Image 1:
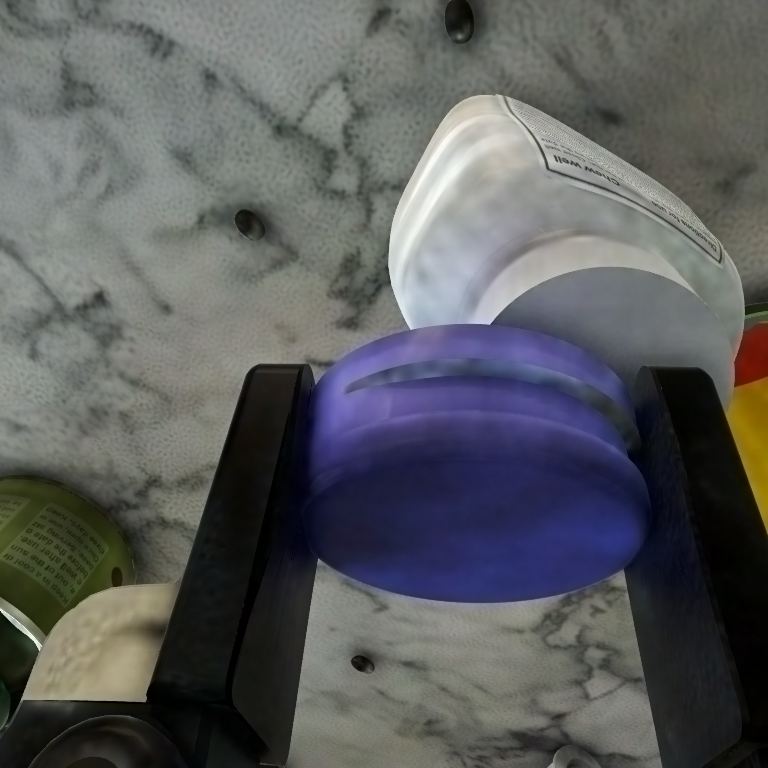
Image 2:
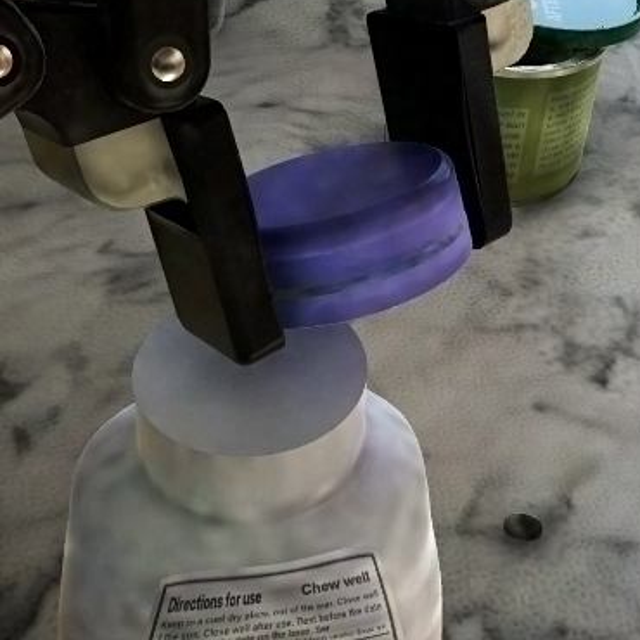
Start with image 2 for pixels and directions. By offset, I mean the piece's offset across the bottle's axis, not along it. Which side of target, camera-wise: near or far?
Far.
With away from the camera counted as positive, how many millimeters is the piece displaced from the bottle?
9.7 mm
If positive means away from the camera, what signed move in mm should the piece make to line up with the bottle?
-9.7 mm
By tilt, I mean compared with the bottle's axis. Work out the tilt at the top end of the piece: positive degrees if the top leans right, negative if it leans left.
-16°
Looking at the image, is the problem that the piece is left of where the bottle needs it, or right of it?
It's right of it.
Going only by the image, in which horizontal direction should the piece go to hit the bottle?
Leftward
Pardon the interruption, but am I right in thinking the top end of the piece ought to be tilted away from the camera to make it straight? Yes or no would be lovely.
No
